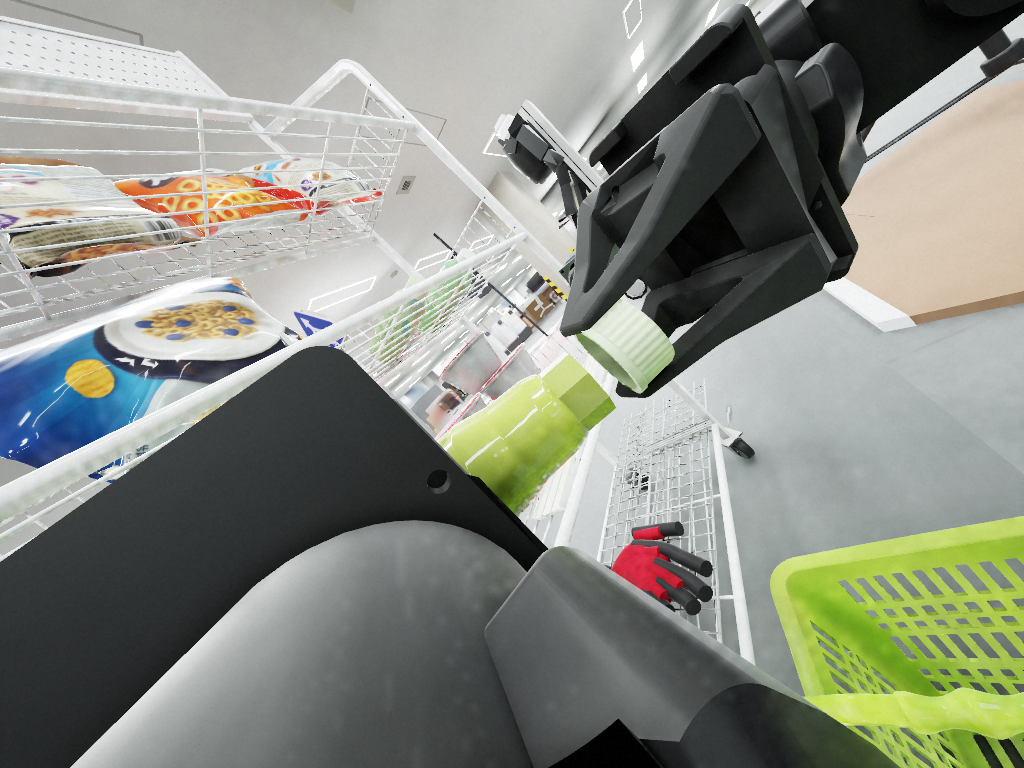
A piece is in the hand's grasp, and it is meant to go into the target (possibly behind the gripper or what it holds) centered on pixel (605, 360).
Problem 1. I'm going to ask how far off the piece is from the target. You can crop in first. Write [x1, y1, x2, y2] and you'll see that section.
[410, 310, 680, 580]
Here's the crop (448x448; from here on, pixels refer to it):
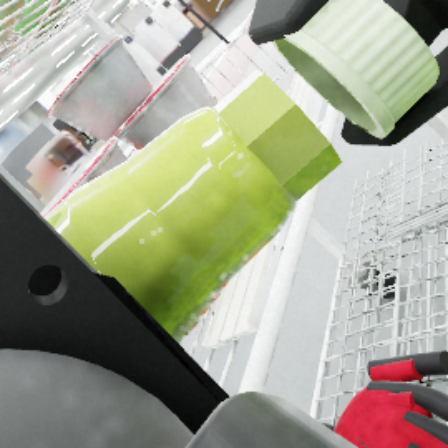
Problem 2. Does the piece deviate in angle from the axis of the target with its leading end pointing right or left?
Right
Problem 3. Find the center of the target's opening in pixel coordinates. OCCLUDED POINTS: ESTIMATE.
(324, 84)
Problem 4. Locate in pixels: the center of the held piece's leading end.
(297, 114)
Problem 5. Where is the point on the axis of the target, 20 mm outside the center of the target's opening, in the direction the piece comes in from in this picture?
(257, 152)
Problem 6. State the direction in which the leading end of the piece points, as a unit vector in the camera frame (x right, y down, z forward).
[0.74, -0.67, -0.10]
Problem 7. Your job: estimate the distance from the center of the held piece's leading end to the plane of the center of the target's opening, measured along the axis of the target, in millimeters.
8.2 mm
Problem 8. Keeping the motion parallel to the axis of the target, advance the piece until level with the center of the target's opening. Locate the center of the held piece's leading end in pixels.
(325, 86)
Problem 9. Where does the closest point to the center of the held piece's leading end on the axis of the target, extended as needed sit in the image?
(296, 112)
